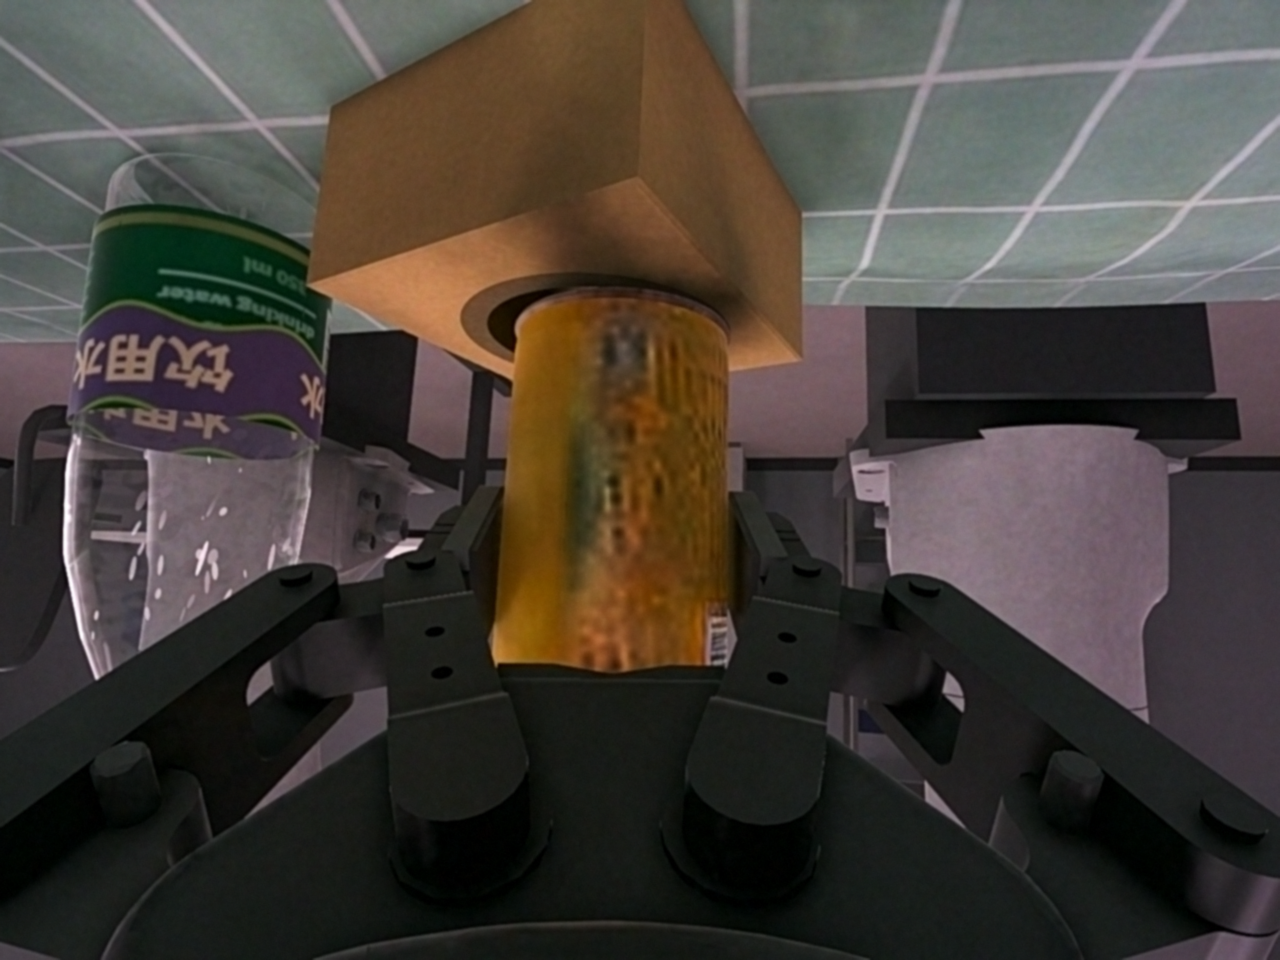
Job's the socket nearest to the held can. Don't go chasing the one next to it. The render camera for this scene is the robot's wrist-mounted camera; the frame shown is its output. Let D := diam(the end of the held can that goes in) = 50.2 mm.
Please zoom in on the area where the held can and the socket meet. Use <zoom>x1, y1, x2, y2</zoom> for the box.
<zoom>390, 110, 1000, 720</zoom>
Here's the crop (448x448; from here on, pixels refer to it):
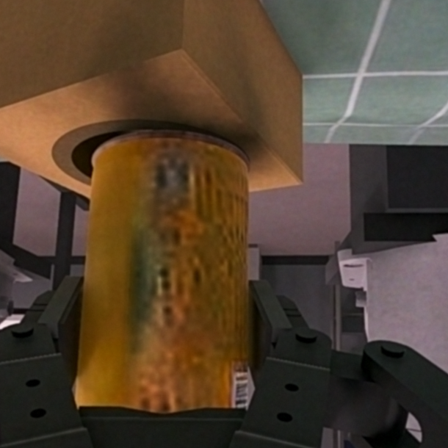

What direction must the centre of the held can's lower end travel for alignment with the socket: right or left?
Left

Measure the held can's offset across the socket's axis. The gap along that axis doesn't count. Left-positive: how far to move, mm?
6.4 mm

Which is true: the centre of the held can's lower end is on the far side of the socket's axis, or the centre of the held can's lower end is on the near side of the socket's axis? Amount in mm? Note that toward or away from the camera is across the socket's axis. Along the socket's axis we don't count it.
Near side, 9.3 mm

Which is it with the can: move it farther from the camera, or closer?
Move it farther from the camera, 9.3 mm.
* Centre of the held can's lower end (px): (171, 165)
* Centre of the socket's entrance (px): (152, 166)
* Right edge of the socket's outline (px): (230, 171)
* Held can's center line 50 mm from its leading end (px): (165, 321)
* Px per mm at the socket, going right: 2.9
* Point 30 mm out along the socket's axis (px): (147, 252)
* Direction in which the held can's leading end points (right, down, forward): [0.03, -0.98, 0.18]
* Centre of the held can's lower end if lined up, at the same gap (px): (151, 174)
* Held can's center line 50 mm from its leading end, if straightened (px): (164, 321)
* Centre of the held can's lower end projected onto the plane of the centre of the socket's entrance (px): (171, 156)
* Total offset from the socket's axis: 11.3 mm
